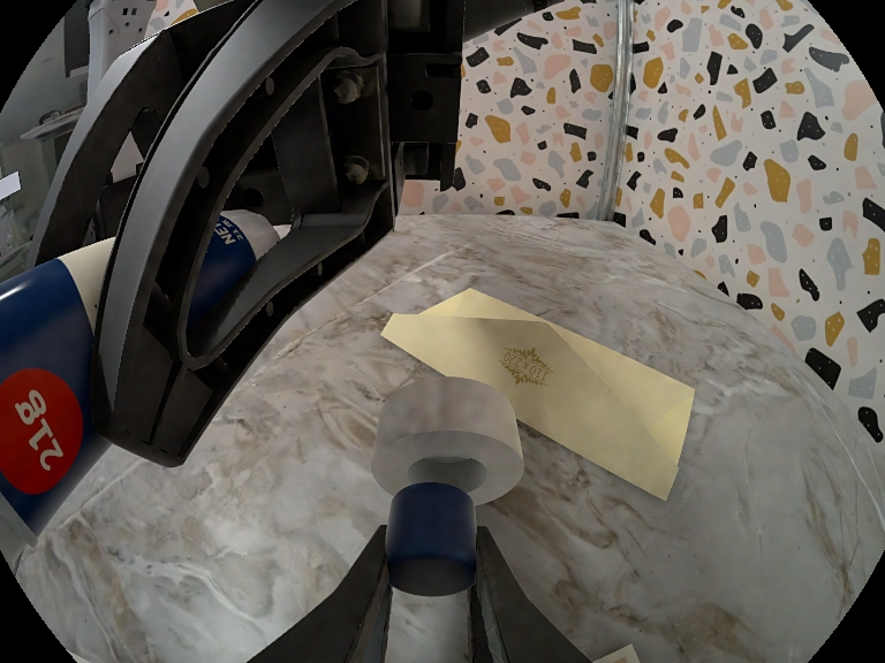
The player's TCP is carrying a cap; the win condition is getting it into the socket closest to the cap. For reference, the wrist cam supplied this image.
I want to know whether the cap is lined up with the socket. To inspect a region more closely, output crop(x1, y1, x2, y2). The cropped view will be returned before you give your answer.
crop(360, 420, 570, 630)
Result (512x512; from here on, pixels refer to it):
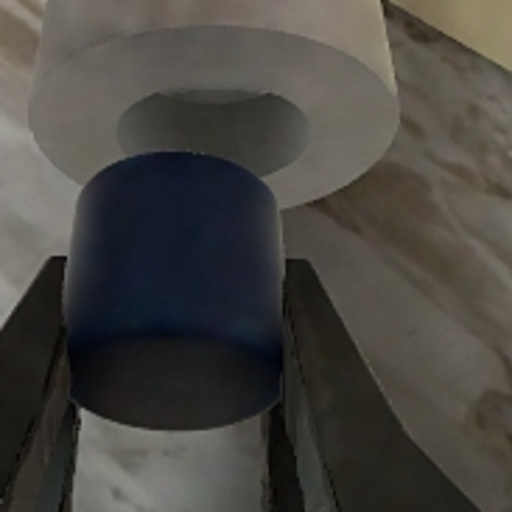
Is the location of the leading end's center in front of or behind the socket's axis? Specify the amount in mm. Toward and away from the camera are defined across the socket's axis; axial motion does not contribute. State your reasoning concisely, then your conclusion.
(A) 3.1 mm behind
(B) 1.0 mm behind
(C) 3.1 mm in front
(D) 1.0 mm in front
Leading end at (177, 219), socket at (213, 138)
Gap along the axis ≈ 14.5 mm
Pushed straight in, it lands at (180, 126)
Its miss has a component of 11.3 px toward the viewer
Scale that way ≈ 3.69 px/mm
Offset = 11.3 / 3.69 = 3.1 mm
Answer: C
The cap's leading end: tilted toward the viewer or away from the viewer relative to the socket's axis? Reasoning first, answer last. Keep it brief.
If it were straight, the cap would be seen about 64° from end-on
It's seen about 50° from end-on
Its tail end leans 64 - 50 = 14° toward the viewer, so its leading end points away from the viewer
Answer: away
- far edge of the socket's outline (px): (211, 183)
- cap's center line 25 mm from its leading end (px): (171, 386)
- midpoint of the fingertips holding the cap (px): (175, 288)
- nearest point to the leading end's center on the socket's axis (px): (213, 229)
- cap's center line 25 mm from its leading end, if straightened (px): (172, 405)
